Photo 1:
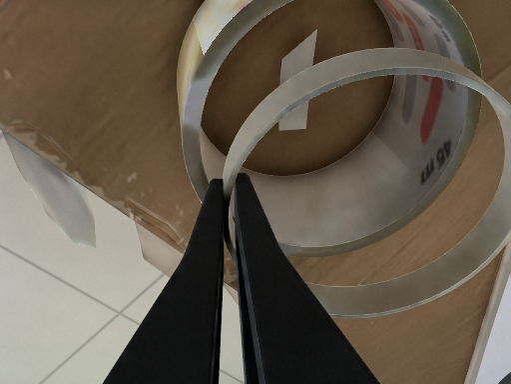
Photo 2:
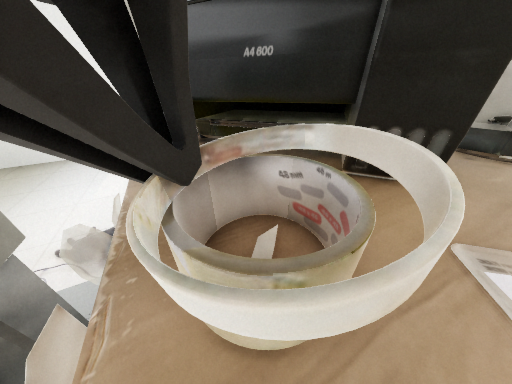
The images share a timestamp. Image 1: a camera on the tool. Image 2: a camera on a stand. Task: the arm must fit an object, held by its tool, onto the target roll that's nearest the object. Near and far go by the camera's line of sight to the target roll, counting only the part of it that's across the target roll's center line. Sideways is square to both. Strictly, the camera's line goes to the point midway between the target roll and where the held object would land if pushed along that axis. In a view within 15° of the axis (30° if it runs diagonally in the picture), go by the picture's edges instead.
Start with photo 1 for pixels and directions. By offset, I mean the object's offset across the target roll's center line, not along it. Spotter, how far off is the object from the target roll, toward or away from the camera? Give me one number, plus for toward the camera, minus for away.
-16.7 mm

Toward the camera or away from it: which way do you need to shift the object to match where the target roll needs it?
Toward

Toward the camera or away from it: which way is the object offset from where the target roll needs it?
Away

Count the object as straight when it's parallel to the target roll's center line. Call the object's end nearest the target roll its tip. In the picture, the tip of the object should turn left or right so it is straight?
left

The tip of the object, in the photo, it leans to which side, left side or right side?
right

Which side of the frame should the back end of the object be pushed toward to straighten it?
Right
